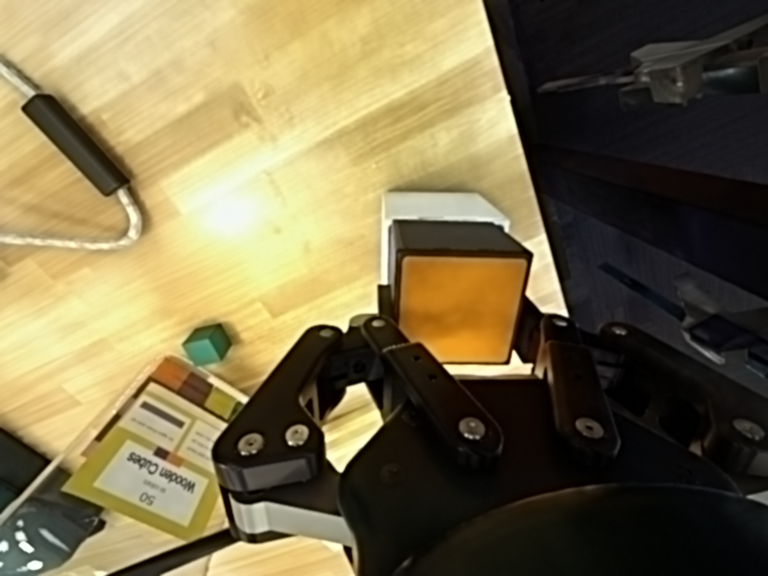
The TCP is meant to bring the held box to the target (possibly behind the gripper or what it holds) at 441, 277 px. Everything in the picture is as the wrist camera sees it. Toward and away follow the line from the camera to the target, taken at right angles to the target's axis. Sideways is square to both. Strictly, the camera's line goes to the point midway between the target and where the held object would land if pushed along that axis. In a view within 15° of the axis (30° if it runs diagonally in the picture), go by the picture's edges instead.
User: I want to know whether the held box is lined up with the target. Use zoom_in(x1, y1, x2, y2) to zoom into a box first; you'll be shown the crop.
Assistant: zoom_in(320, 120, 560, 360)
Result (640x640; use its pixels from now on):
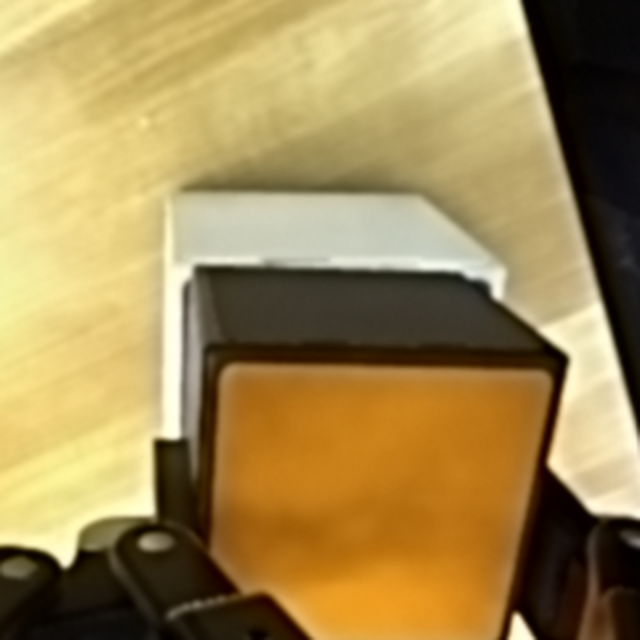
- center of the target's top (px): (324, 418)
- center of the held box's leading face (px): (314, 392)
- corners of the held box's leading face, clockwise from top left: (191, 261), (462, 268), (423, 508), (181, 504)
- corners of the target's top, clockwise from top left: (169, 262), (510, 265), (456, 551), (165, 550)
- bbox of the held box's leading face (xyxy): [181, 261, 462, 508]
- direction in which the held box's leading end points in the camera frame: [-0.01, -0.41, 0.91]
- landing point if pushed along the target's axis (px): (307, 374)
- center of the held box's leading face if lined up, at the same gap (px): (332, 438)
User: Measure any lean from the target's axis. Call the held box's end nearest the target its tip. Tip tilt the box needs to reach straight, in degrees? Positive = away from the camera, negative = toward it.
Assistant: -3°
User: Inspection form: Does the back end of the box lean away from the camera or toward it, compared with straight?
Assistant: The back end leans 3° toward the camera.
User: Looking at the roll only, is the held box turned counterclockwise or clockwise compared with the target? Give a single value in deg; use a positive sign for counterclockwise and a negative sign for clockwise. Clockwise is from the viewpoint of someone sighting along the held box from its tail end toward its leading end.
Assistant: -1
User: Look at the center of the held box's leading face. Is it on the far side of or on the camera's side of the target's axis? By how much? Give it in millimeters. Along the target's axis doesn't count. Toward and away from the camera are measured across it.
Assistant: 11.7 mm to the camera's side
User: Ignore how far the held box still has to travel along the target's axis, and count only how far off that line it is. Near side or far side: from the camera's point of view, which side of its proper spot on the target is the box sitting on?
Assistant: Near side
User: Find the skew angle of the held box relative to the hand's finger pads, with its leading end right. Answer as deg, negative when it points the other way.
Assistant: 0
